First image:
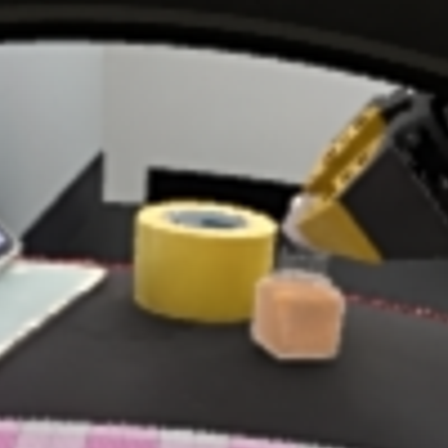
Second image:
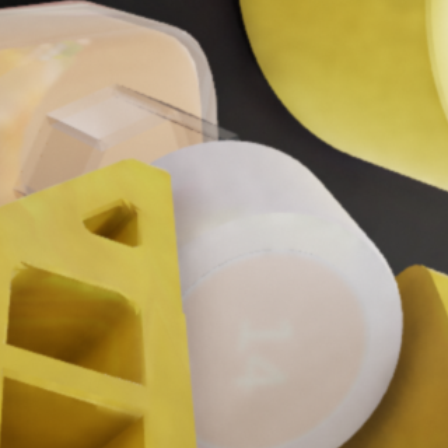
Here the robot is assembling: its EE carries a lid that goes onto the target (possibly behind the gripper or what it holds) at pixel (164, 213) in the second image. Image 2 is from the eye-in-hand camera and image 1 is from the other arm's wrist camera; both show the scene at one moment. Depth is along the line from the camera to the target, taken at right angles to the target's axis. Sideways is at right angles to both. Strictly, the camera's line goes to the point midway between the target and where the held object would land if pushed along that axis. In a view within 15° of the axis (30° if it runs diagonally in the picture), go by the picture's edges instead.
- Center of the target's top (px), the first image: x=304, y=252
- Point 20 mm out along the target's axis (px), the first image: x=309, y=214
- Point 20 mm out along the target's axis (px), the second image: x=256, y=263
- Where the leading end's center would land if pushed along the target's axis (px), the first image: x=311, y=251
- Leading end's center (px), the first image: x=313, y=239
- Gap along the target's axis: 6.5 mm
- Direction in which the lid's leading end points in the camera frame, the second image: [-0.30, -0.26, 0.92]
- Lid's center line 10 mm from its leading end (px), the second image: x=239, y=311
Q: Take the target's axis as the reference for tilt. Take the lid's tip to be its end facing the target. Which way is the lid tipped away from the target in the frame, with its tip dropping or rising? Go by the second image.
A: rising
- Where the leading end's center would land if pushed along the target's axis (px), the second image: x=185, y=251
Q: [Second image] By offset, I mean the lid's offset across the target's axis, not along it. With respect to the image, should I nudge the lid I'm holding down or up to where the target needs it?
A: up
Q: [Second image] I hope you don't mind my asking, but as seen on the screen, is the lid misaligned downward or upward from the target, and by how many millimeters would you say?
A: Downward, 2.4 mm
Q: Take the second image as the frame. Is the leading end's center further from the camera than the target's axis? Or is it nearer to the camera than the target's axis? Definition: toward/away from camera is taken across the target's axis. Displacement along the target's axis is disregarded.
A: Further
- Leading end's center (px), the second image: x=213, y=268
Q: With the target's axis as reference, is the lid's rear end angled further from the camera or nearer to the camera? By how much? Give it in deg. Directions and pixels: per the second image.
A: Nearer, 6 degrees
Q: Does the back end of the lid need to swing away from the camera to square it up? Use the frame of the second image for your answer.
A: Yes
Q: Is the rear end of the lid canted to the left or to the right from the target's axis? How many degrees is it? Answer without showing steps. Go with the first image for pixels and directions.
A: Right, 13 degrees
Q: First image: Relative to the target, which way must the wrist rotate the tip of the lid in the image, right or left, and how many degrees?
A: Right, 13 degrees
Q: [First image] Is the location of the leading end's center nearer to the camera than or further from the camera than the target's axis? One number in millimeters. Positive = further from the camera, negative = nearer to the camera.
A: 4.2
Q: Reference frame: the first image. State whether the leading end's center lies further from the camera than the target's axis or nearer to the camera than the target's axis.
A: Further
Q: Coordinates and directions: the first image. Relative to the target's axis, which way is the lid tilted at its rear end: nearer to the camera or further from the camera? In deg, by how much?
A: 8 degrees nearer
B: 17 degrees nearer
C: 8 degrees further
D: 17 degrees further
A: A
